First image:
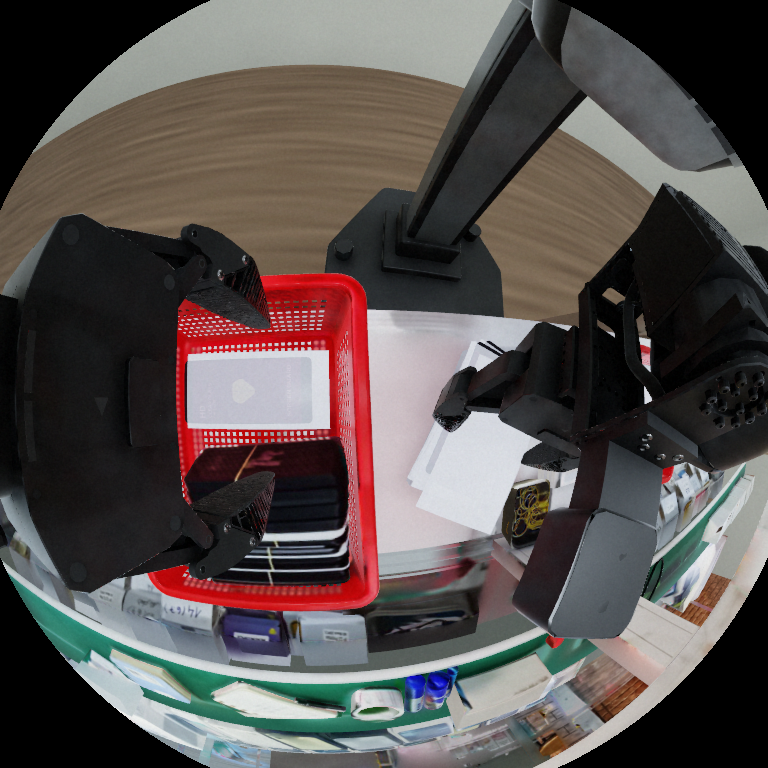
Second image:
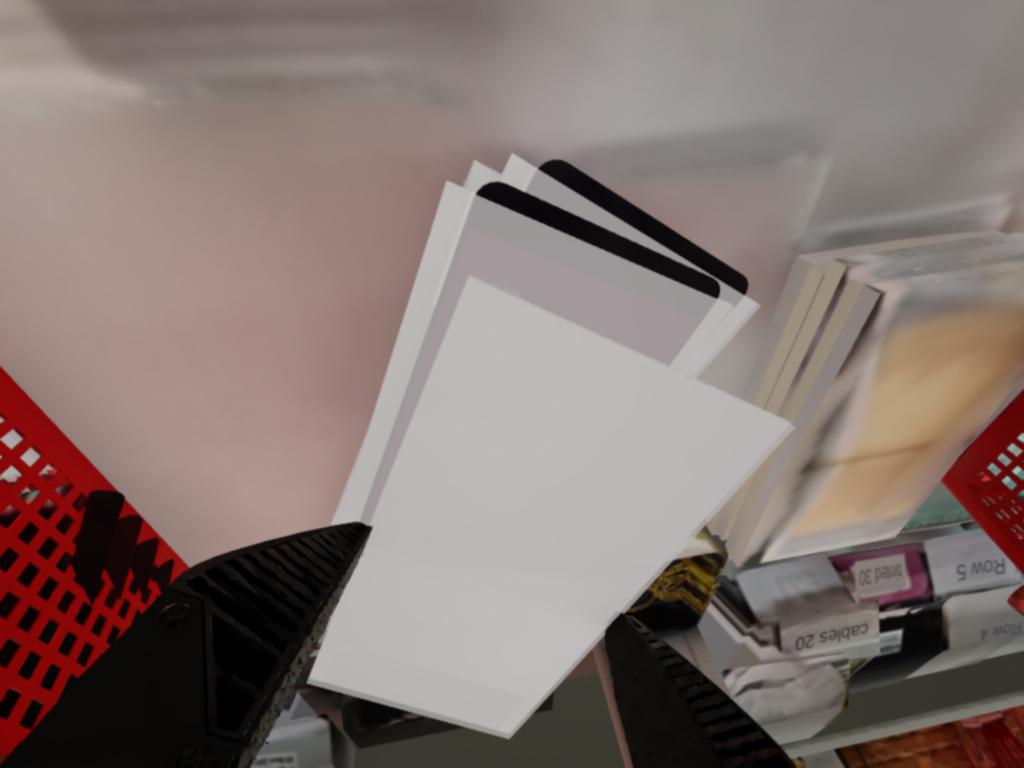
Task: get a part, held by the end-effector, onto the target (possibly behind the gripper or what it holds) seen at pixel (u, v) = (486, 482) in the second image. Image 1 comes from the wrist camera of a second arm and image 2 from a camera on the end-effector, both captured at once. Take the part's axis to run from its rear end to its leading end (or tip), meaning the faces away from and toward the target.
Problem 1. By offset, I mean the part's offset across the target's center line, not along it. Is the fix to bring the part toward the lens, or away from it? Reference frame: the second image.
Toward the lens, 15.8 mm.
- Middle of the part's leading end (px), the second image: (495, 578)
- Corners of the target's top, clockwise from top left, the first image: (472, 340), (529, 374), (476, 508), (410, 486)
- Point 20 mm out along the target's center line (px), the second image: (493, 531)
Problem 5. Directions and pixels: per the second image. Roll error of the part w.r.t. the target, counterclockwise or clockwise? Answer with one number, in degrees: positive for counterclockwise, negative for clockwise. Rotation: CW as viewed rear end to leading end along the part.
-1
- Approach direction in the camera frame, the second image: [-0.16, -0.58, 0.80]
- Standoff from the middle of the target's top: 26.8 mm
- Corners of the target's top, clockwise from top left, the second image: (445, 180), (738, 307), (504, 613), (312, 604)
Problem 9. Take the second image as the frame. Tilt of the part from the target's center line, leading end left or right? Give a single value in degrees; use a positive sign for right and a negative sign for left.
11
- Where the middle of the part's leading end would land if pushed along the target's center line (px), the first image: (476, 441)
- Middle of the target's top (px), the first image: (476, 427)
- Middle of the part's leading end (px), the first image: (487, 444)
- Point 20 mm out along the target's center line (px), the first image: (485, 428)
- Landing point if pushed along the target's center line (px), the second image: (487, 510)
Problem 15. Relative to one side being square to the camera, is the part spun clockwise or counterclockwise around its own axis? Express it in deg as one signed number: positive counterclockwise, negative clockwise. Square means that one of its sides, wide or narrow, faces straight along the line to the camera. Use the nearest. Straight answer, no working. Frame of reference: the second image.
-20
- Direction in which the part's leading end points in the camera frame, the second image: [0.04, -0.45, 0.89]
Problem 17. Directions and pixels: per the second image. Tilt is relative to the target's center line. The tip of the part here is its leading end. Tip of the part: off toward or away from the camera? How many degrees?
Away, 10°
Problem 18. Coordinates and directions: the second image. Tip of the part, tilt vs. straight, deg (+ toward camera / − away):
-10°
